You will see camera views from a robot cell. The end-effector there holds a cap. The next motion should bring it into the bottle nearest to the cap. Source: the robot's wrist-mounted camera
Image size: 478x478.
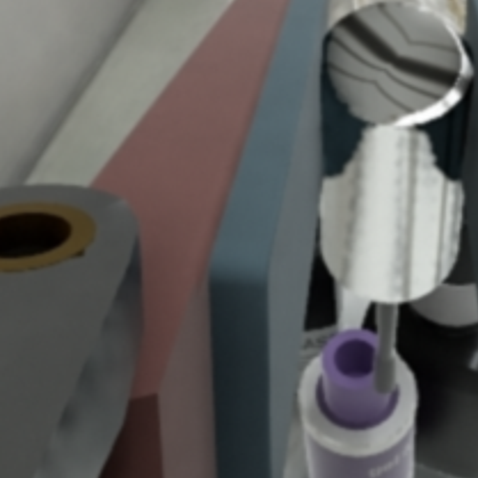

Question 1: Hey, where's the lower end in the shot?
x=384, y=382
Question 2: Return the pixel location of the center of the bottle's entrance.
x=355, y=358
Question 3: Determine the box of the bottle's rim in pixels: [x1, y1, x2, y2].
[333, 339, 378, 378]
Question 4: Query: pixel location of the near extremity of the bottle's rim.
x=356, y=378
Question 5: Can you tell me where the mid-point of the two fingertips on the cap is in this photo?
x=394, y=75
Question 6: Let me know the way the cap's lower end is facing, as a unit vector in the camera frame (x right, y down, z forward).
[0.04, 0.54, 0.84]
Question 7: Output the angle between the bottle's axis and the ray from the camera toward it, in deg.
31°
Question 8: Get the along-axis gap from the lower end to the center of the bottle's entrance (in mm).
1.7 mm
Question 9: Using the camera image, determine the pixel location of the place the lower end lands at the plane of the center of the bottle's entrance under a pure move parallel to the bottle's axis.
x=384, y=387
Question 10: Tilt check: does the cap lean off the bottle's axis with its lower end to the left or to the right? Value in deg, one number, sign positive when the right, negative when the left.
-1
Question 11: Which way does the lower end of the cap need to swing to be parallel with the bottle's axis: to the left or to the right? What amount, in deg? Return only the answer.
Right, 1°
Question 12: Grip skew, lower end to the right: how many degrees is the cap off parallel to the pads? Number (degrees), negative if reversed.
1
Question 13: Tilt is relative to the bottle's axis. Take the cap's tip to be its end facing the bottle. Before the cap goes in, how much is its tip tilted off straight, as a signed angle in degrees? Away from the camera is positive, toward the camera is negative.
+9°
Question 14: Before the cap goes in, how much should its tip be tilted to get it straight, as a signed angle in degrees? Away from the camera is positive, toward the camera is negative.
-9°
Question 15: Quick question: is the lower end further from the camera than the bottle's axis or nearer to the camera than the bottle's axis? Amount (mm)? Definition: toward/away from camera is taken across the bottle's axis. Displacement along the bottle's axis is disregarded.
Nearer, 5.4 mm
